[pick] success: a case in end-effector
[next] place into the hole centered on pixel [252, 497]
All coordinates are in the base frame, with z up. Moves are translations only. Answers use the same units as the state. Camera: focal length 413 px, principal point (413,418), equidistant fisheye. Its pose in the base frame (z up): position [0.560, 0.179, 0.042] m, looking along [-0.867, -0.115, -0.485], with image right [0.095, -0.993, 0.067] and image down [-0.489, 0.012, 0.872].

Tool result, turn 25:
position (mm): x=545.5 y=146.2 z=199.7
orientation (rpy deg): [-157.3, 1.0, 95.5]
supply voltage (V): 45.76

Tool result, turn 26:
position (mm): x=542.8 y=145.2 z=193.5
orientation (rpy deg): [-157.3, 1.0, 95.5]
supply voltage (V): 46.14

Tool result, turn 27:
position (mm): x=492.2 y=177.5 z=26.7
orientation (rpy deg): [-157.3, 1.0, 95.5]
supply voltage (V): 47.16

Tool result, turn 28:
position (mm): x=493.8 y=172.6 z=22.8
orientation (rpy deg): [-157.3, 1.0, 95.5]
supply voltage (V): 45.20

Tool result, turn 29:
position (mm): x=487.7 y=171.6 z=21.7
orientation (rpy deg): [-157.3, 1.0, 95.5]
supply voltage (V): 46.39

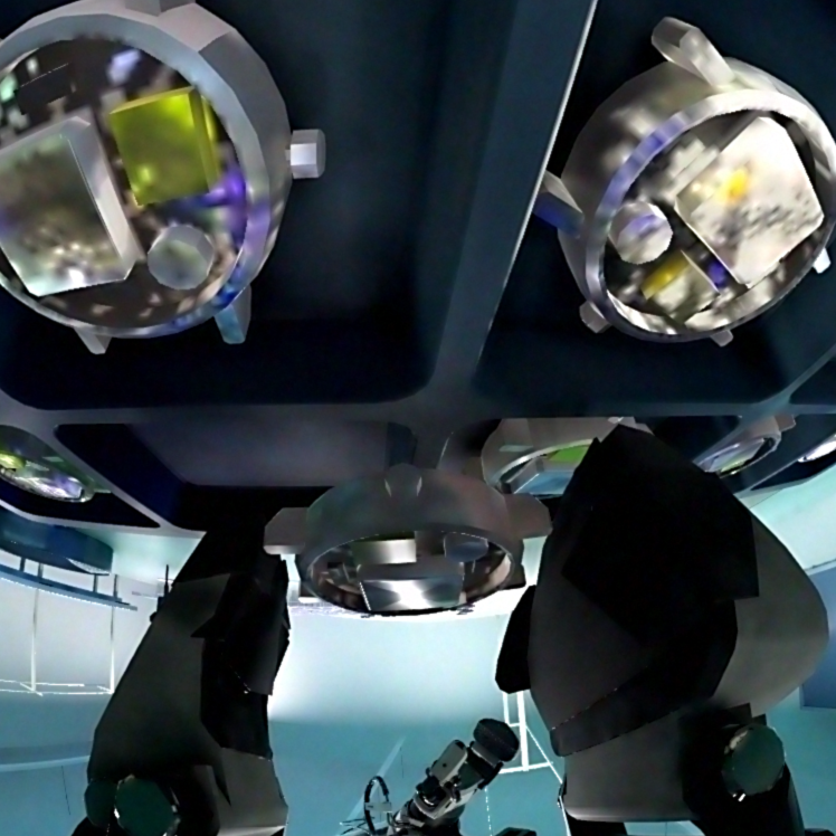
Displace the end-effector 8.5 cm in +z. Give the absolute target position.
x=487.7 y=171.6 z=106.7

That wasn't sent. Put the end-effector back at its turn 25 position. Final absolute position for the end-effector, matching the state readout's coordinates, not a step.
x=545.5 y=146.2 z=199.7

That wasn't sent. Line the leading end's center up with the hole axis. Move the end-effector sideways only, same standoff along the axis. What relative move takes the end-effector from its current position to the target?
x=-9.9 y=30.5 z=0.0
